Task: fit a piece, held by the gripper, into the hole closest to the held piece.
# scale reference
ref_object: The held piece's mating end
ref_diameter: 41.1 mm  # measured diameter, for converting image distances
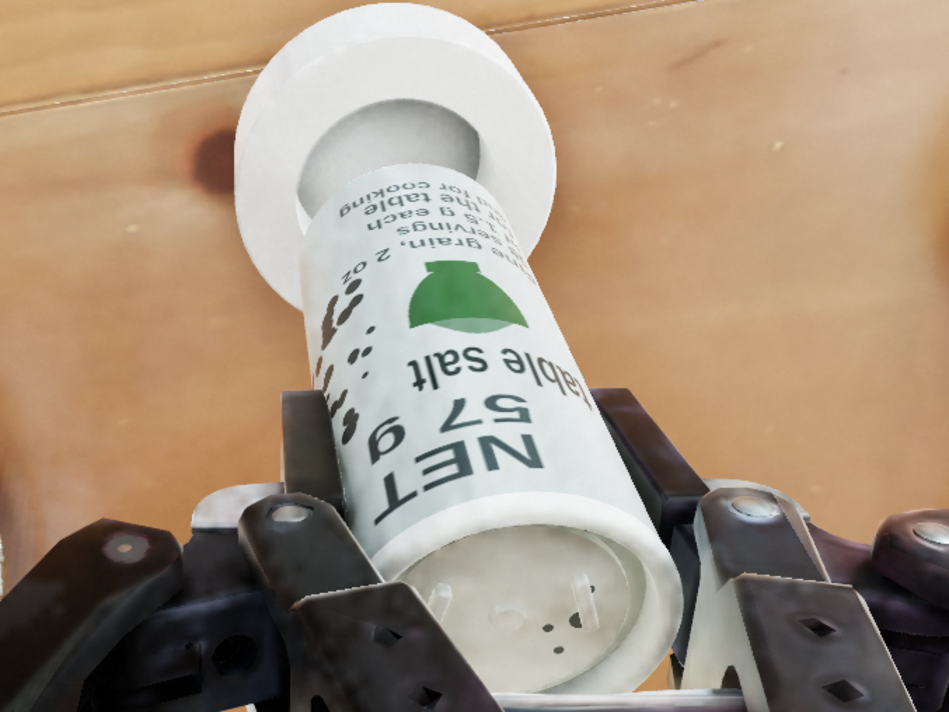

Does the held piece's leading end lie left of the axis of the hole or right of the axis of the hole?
left
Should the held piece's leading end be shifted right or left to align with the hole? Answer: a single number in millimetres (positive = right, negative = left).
+2
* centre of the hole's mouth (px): (396, 197)
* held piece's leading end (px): (404, 261)
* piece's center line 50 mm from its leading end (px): (447, 415)
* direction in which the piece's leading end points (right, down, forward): [-0.05, -0.60, 0.80]
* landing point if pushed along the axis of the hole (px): (386, 198)
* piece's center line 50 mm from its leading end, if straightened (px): (448, 413)
